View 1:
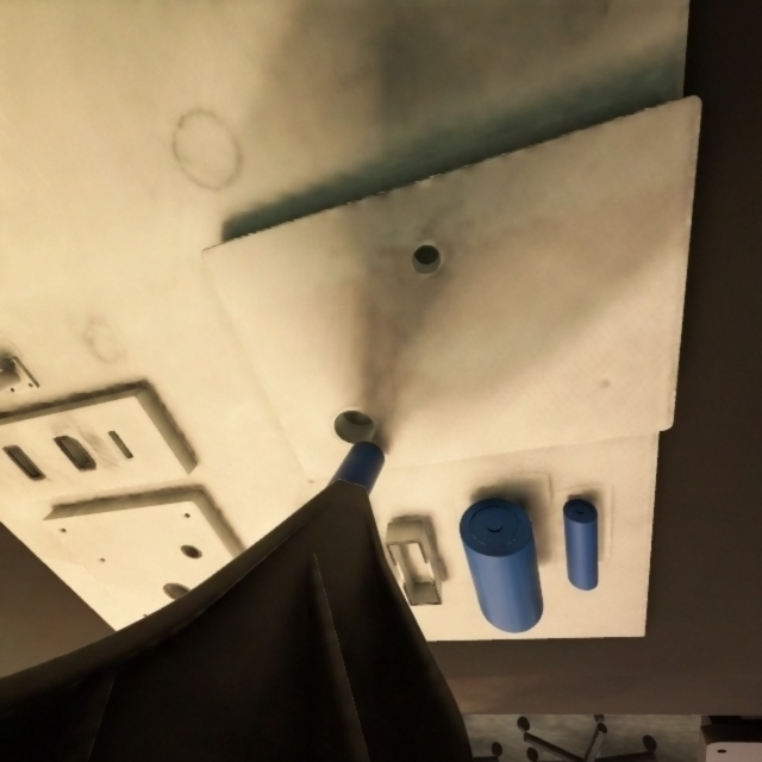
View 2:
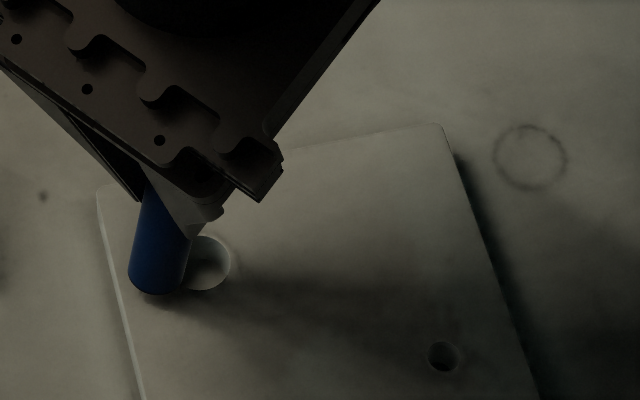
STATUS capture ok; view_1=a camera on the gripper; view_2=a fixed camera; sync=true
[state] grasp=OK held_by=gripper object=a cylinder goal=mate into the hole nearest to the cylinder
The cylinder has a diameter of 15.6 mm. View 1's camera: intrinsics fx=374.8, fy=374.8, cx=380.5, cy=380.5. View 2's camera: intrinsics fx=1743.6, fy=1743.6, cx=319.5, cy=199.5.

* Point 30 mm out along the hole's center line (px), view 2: [201, 210]
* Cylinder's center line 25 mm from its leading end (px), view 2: [168, 219]
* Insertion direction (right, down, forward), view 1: [0.12, -0.49, 0.87]
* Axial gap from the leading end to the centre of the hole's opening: 3.4 mm
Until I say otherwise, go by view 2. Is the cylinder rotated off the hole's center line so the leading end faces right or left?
Left
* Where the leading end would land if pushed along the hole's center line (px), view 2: [155, 279]
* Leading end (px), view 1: [367, 456]
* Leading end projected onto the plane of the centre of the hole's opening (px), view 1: [368, 451]
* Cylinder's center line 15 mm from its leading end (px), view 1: [356, 477]
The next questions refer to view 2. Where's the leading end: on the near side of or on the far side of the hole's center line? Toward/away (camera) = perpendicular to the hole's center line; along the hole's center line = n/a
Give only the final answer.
Near side
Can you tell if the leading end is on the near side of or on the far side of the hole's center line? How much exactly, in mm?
Near side, 5.5 mm
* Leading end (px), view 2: [155, 273]
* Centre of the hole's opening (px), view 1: [354, 427]
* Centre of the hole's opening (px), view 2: [199, 262]
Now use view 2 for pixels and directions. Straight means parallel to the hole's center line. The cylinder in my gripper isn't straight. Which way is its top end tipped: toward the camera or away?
Away from the camera.
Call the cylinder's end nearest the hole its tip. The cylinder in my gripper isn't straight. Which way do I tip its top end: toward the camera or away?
Toward the camera.
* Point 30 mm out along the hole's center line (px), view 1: [338, 478]
